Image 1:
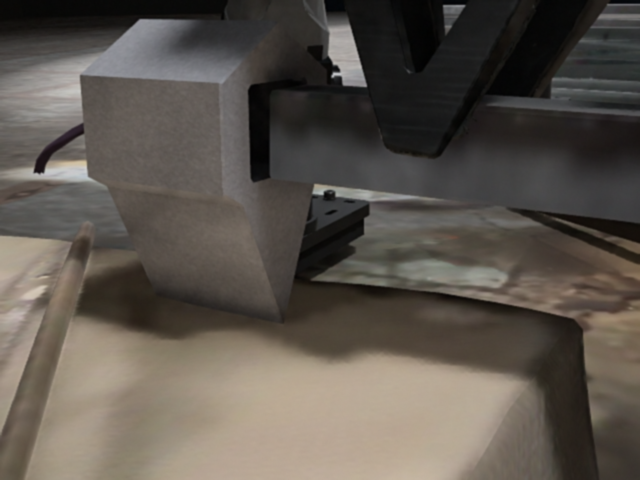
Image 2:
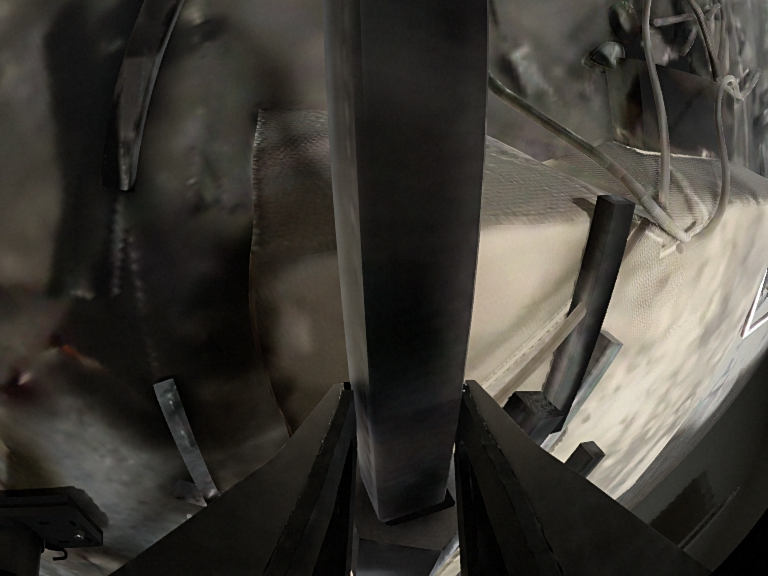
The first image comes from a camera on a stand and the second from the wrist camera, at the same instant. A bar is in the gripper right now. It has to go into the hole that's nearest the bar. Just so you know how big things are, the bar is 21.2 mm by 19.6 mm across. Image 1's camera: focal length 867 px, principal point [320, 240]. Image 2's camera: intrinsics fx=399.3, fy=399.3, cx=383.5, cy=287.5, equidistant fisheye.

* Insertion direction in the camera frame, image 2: [-0.08, 0.87, 0.49]
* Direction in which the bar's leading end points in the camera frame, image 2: [0.02, 0.86, 0.50]
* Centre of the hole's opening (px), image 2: [409, 489]
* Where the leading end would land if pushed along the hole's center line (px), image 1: [286, 129]
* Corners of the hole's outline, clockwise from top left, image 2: [363, 472], [428, 455], [456, 505], [387, 527]
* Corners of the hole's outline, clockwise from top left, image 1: [247, 85], [307, 76], [308, 166], [250, 183]

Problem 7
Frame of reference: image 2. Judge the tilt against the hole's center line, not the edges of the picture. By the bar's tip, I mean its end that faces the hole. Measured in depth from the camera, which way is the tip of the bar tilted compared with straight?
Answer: Away from the camera
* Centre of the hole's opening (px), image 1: [279, 128]

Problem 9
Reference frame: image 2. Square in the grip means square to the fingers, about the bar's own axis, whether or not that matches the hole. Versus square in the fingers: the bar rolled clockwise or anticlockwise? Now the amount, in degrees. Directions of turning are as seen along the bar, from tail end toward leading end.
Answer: 21° anticlockwise
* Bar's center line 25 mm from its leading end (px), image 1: [393, 139]
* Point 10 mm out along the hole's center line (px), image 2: [413, 472]
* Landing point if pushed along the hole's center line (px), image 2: [401, 490]
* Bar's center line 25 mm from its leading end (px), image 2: [402, 439]

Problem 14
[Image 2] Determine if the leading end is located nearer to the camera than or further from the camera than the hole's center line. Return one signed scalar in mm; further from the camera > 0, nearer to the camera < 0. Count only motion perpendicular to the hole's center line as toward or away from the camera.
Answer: -1.0

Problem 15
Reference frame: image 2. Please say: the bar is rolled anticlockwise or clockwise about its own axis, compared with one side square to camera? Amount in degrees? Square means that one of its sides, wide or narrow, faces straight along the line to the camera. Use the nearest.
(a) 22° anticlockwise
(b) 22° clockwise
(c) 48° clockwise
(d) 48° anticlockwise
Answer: a
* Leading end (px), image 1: [292, 129]

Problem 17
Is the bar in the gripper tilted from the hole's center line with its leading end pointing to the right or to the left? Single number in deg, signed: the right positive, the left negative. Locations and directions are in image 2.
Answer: 6

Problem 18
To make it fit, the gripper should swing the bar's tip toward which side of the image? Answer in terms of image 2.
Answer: Left
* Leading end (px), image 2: [401, 487]

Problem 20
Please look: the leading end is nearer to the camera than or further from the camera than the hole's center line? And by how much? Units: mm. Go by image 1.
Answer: 2.7 mm further

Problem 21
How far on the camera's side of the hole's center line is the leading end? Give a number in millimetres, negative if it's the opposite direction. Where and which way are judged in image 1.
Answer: -2.7
